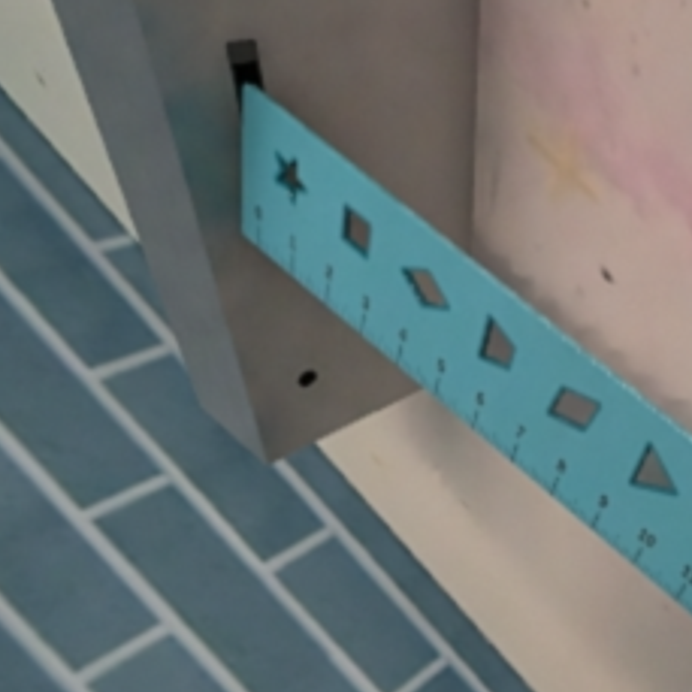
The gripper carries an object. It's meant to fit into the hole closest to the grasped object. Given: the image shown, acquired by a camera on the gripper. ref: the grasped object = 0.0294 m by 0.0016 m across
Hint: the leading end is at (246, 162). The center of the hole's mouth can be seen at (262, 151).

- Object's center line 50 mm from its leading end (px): (432, 316)
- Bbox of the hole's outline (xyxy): [232, 60, 287, 228]
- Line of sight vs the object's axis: 41°
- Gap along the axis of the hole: 1.5 mm
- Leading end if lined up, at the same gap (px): (267, 155)
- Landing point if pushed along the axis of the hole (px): (241, 158)

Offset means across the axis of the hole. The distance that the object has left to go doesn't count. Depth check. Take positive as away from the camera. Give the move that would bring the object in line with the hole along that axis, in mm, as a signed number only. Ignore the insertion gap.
+2.2

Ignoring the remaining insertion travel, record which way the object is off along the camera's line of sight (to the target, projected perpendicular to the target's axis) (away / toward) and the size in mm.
Toward, 2.2 mm

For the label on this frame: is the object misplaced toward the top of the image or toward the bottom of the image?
Bottom

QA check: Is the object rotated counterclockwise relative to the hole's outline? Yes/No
No

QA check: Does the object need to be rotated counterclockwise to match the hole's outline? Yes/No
Yes

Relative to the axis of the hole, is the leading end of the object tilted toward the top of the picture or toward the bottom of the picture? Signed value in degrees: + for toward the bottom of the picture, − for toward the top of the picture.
-1

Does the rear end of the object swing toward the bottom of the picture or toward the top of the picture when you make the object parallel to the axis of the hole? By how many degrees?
Up, 1°
